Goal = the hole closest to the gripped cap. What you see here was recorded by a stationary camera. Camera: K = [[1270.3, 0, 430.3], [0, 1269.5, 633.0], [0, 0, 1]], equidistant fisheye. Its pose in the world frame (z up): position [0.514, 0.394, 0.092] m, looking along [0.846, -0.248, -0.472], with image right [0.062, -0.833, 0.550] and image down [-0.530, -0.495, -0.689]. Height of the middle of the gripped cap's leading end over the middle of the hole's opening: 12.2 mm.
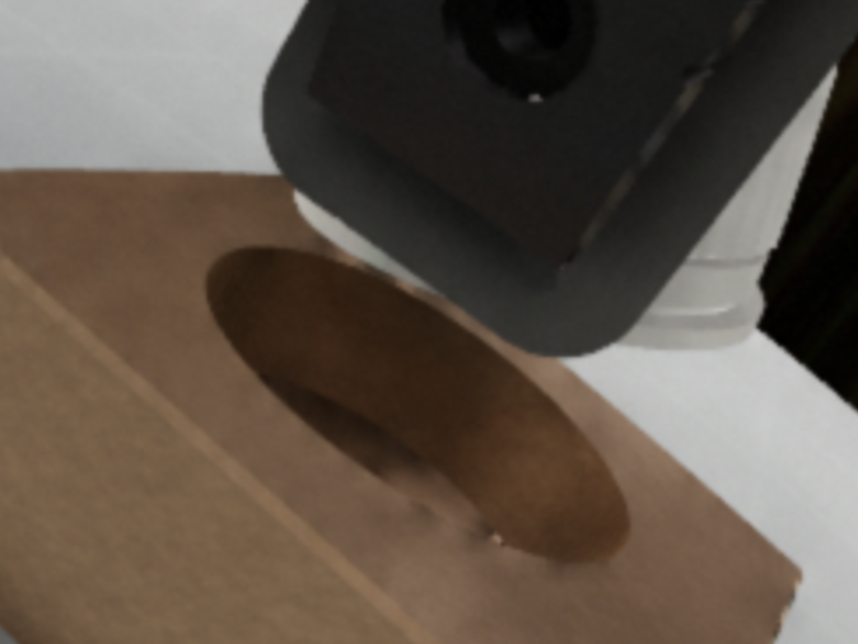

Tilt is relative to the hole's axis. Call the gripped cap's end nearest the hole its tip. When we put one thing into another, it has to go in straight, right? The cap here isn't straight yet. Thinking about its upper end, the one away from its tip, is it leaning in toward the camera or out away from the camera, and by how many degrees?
In toward the camera, 6 degrees.

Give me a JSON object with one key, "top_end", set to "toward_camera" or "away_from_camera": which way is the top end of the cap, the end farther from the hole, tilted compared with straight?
{"top_end": "toward_camera"}

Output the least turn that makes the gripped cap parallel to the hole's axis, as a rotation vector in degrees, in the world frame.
[19, 3, 0]

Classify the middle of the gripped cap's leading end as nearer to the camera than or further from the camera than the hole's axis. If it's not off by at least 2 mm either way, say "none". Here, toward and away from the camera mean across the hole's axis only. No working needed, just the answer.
none

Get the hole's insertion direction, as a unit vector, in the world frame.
[0.00, 0.00, -1.00]

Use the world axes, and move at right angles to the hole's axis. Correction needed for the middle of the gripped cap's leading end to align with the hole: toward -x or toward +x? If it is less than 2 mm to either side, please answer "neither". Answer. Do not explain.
neither

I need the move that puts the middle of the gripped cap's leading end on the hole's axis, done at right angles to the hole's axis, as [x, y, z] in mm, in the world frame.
[-0.5, -0.1, 0.0]
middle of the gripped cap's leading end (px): [529, 242]
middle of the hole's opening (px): [427, 387]
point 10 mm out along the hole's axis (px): [511, 271]
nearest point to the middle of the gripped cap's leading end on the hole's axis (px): [530, 245]
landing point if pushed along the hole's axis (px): [426, 383]
